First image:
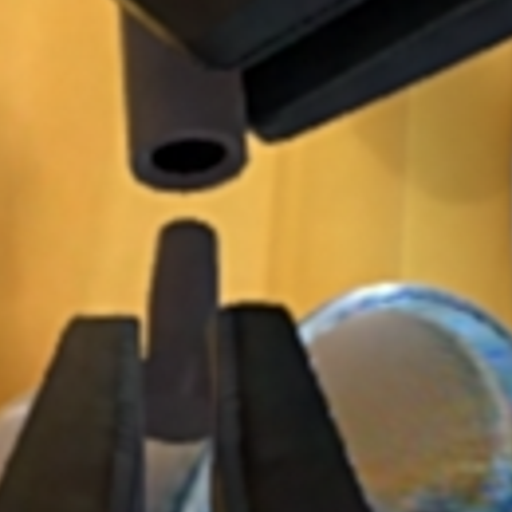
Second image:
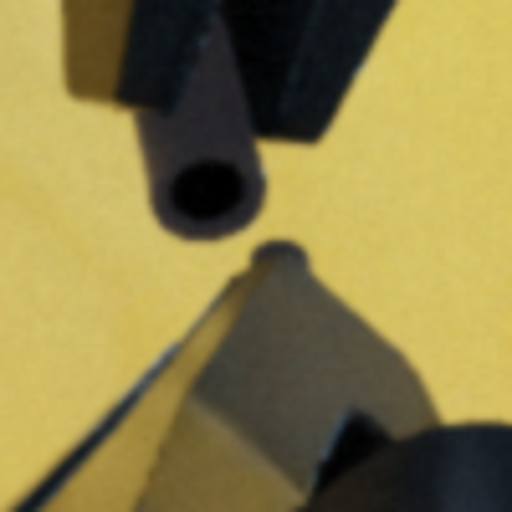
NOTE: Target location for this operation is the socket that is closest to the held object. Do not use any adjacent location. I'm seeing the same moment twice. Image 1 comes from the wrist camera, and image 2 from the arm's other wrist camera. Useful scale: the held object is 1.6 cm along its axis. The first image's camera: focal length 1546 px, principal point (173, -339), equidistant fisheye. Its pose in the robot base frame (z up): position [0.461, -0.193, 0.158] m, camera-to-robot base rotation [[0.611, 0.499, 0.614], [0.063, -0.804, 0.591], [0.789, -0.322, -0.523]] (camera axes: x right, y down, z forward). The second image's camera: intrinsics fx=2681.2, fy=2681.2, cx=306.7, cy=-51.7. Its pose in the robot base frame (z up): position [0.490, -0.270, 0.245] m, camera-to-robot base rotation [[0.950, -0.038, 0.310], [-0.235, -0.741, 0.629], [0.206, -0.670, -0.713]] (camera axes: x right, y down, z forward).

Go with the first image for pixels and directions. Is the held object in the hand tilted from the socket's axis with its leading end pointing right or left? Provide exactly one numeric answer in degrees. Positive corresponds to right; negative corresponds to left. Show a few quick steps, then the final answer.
Leading end at (187, 237)
10 mm back along its center line: (180, 347)
If it were straight, that would be at (196, 359)
The difference has a component of 15.1 px left
At about 14.71 px/mm, that's 15.1 / 14.71 = 1.0 mm
Its rear end leans asin(1.0 / 10) = 6° that way, so its leading end points right
=> +6

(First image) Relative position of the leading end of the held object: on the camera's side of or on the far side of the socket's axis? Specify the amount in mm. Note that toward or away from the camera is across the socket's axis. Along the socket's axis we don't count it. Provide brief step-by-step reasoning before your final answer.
The first image: leading end at (187, 237), socket at (189, 162)
The second image: leading end at (279, 263), socket at (209, 195)
Let g be the gap along the axis, d the offset away from the first image's camera, and s the offset to the right in the first image
s ≈ -0.5 mm
In the first image it looks 5.5 mm out along the axis: 0.84 g + 0.55 d = 5.5
In the second image it looks 4.1 mm across the axis (right is positive): 0.63 d + 0.78 s = 4.1
Solving: g = 1.9 mm, d = 7.1 mm
=> 7.1 mm to the far side

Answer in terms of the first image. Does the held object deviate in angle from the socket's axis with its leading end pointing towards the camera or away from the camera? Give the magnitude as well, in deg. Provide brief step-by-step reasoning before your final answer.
Leading end at (187, 237)
10 mm back along its center line: (180, 347)
If it were straight, that would be at (196, 359)
The difference has a component of 10.1 px towards the camera
At about 6.24 px/mm, that's 10.1 / 6.24 = 1.6 mm
Its rear end leans asin(1.6 / 10) = 9° that way, so its leading end points away from the camera
=> 9° away

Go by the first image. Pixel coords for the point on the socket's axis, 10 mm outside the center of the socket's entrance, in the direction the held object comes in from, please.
(199, 286)

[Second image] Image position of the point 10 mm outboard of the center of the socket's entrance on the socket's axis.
(226, 285)

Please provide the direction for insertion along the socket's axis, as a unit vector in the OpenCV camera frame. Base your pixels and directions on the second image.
[-0.14, -0.54, 0.83]

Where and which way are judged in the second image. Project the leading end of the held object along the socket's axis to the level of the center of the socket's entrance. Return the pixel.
(276, 247)

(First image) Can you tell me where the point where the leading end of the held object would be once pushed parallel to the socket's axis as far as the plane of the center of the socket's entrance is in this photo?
(186, 215)

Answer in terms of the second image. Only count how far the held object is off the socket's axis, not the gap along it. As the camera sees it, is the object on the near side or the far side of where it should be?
the far side

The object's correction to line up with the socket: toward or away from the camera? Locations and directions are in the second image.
Toward
